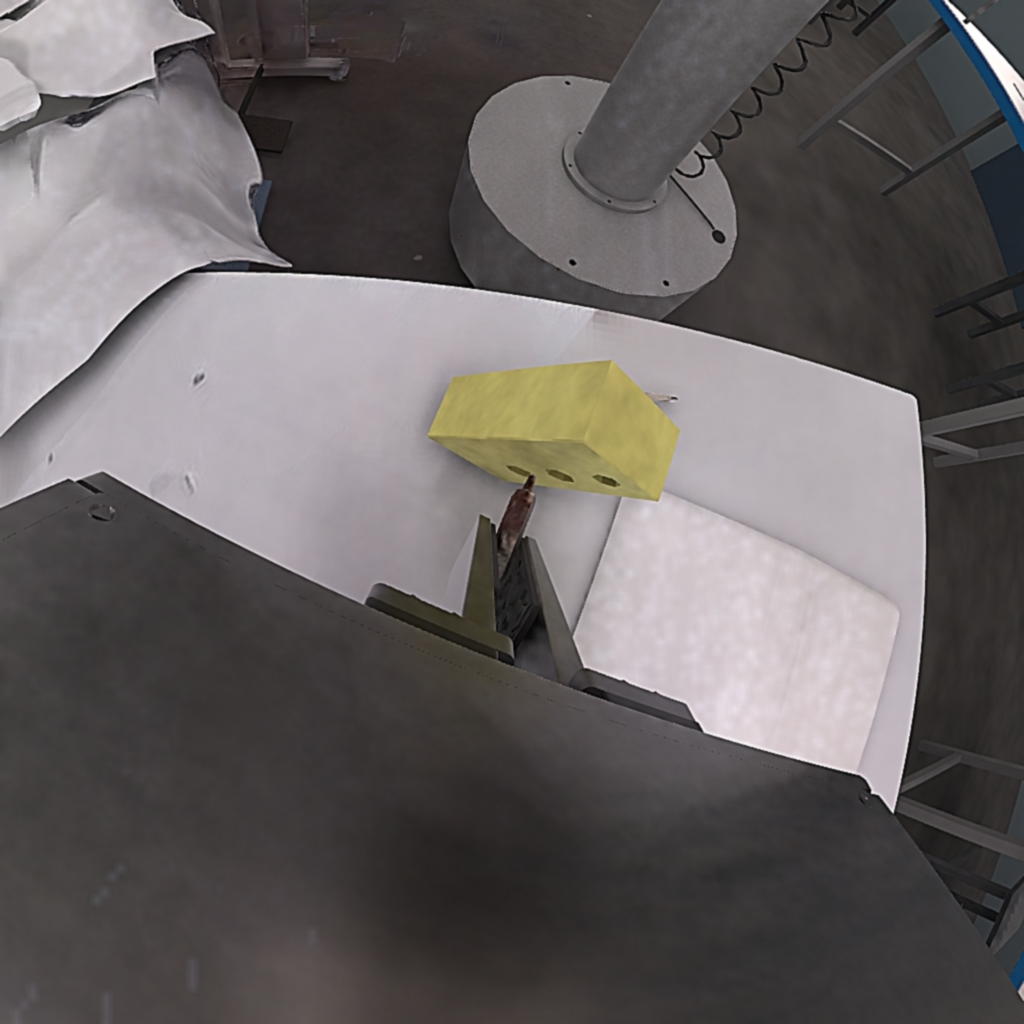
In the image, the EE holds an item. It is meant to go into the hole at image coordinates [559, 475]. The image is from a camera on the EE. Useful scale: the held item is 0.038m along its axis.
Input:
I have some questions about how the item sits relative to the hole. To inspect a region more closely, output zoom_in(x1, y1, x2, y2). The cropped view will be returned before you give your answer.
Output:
zoom_in(470, 410, 620, 560)
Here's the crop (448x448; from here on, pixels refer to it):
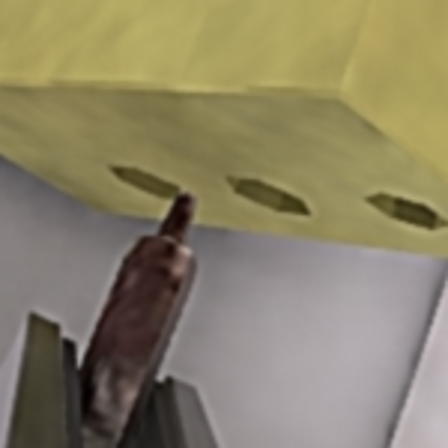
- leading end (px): [188, 195]
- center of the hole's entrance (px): [268, 196]
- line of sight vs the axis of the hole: 76 degrees
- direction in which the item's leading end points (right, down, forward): [0.36, -0.89, 0.28]
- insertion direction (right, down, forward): [0.35, -0.92, 0.15]
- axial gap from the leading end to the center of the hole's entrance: 4 mm
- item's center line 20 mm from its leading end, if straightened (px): [126, 360]
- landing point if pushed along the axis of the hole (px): [202, 161]
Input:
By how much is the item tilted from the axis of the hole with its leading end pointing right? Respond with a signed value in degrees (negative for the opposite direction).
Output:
1
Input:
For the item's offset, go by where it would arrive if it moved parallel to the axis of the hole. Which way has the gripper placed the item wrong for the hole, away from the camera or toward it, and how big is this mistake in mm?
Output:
Toward the camera, 5 mm.
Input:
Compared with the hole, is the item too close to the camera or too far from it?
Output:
Too close
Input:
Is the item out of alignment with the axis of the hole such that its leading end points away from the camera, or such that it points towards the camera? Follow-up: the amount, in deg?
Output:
7 degrees away
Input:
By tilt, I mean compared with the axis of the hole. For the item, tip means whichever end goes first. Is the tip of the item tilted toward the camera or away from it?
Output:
away
